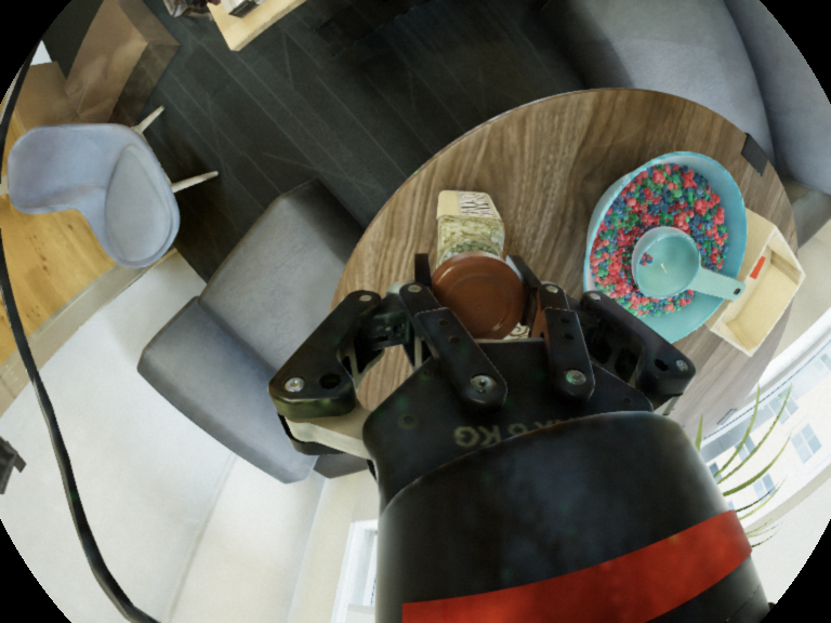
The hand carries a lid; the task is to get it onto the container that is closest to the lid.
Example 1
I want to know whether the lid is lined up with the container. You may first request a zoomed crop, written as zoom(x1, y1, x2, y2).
zoom(380, 210, 550, 380)
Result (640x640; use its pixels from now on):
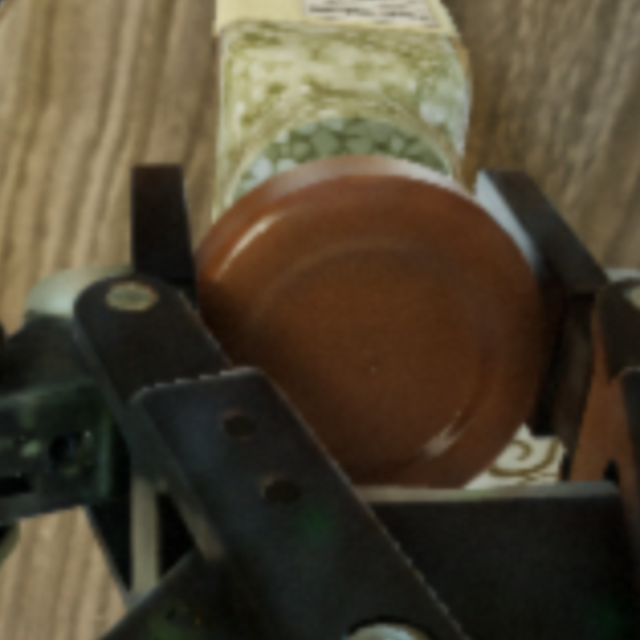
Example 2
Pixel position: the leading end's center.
(353, 328)
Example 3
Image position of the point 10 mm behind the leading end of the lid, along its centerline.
(366, 358)
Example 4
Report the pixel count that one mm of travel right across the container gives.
6.8
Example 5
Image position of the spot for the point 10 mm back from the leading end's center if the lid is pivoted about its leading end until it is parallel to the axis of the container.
(358, 373)
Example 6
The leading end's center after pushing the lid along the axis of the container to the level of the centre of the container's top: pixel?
(338, 222)
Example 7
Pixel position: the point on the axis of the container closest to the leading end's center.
(360, 332)
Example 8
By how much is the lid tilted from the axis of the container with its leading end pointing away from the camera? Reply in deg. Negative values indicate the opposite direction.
11
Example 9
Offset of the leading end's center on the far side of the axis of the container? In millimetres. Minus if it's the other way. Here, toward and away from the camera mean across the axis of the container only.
-0.8
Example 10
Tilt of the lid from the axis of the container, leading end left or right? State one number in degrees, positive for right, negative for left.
-7
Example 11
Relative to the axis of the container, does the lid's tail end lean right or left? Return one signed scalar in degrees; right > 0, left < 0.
7
